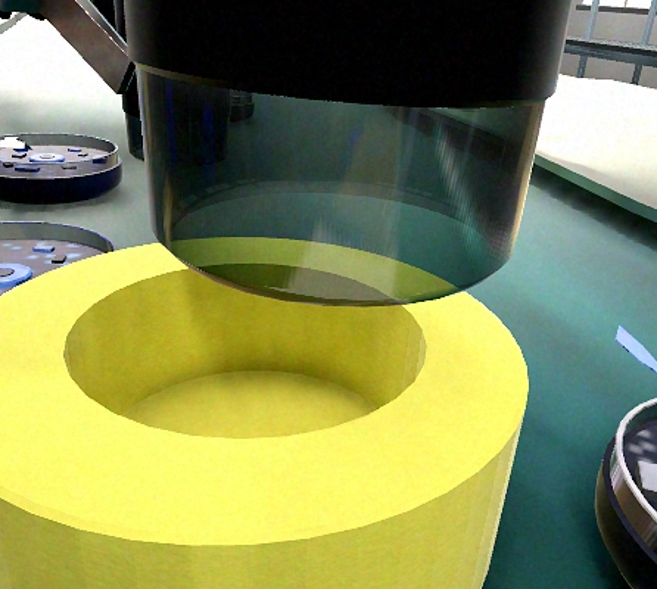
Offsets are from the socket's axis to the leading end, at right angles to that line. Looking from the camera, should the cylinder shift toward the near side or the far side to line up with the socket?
Far side
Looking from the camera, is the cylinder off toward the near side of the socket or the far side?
Near side
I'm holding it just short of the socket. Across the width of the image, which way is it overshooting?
To the right.
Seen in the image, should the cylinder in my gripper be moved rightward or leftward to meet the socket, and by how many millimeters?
Leftward, 14 mm
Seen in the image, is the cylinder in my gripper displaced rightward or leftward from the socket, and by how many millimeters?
Rightward, 14 mm
